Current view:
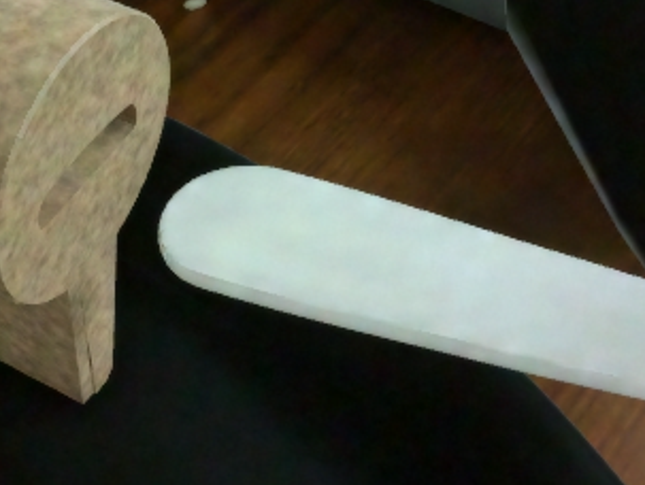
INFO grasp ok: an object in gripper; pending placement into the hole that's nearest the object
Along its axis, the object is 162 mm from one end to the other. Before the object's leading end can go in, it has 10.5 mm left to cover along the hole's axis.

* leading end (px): [172, 202]
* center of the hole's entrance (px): [88, 161]
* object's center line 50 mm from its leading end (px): [529, 315]
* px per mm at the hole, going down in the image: 7.5
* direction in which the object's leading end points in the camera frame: [-0.80, -0.21, 0.56]
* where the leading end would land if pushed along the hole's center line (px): [106, 173]
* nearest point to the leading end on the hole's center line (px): [155, 190]
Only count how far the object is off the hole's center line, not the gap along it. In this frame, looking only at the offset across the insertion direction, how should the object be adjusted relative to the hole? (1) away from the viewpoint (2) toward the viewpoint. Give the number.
2
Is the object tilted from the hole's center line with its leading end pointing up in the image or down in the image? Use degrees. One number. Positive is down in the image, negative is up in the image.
+6
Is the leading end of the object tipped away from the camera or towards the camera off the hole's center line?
away
